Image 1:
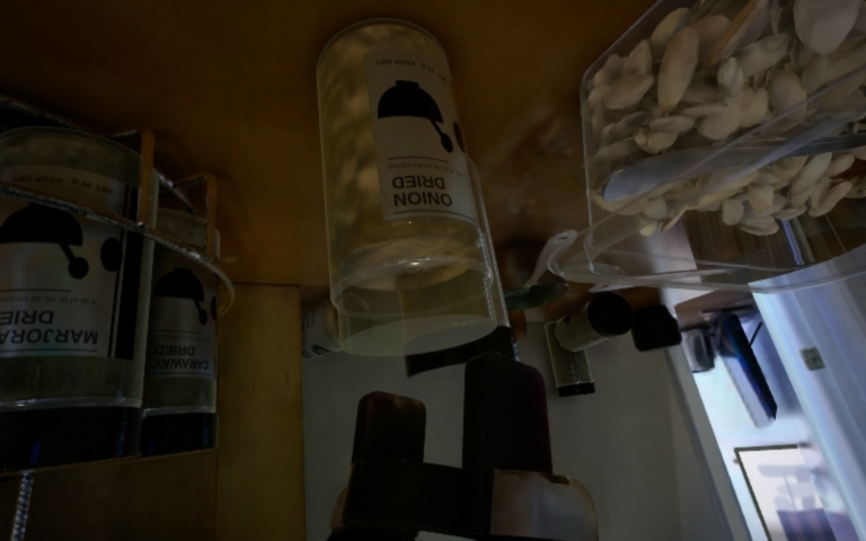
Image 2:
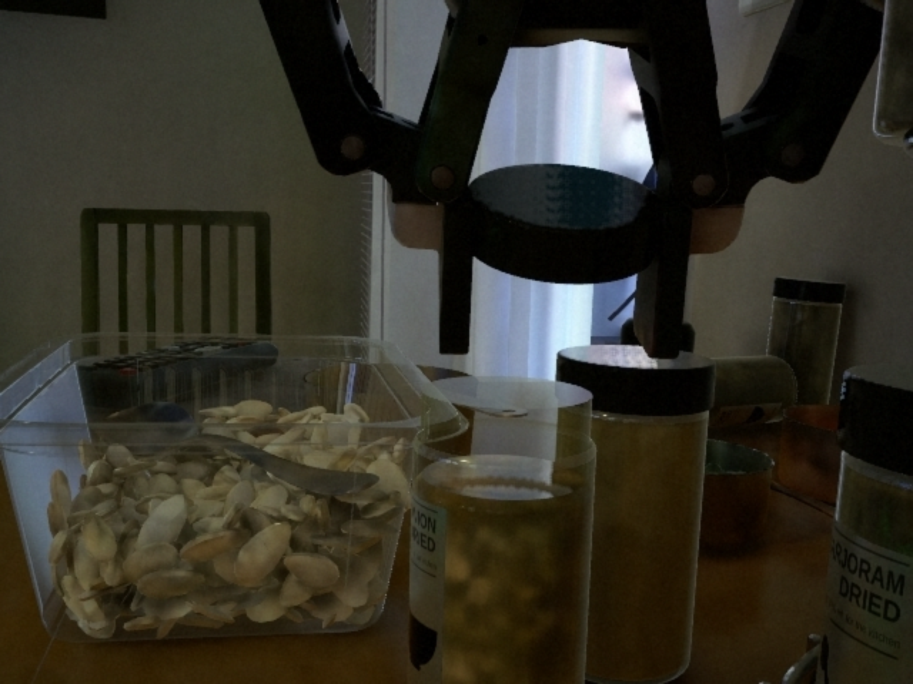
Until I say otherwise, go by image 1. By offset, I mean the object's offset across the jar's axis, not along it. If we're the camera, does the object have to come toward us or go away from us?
toward us
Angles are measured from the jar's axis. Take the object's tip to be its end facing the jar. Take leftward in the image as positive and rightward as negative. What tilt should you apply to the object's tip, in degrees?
16°
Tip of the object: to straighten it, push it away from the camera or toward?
Toward
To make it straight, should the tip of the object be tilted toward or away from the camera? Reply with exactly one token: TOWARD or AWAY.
TOWARD
